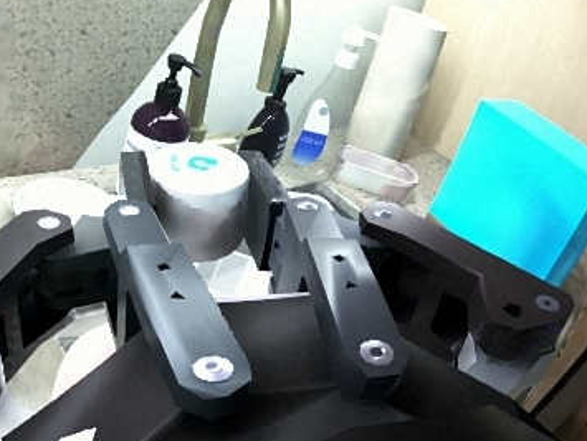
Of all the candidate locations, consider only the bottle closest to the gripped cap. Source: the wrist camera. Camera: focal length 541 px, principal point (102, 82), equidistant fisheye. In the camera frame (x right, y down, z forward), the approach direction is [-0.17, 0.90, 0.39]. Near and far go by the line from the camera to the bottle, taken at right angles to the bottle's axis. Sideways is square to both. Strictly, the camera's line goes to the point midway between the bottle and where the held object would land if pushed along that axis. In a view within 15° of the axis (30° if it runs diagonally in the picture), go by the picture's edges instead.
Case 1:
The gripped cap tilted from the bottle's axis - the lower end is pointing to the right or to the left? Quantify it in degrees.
Right, 9 degrees
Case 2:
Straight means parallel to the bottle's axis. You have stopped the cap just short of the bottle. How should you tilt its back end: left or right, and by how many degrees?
Right, 9°
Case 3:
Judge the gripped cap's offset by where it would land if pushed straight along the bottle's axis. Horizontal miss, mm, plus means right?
-17.1 mm
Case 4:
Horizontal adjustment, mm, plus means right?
17.1 mm
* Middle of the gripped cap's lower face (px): (191, 230)
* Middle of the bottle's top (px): (231, 274)
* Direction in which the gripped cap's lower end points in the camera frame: [-0.02, 0.93, 0.36]
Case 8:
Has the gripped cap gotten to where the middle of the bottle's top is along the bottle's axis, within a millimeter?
No
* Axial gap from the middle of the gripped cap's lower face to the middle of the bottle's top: 1.42 cm
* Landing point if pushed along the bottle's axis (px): (179, 263)
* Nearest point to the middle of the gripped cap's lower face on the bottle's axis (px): (245, 242)
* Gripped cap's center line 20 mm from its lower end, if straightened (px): (208, 177)
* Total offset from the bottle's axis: 1.75 cm
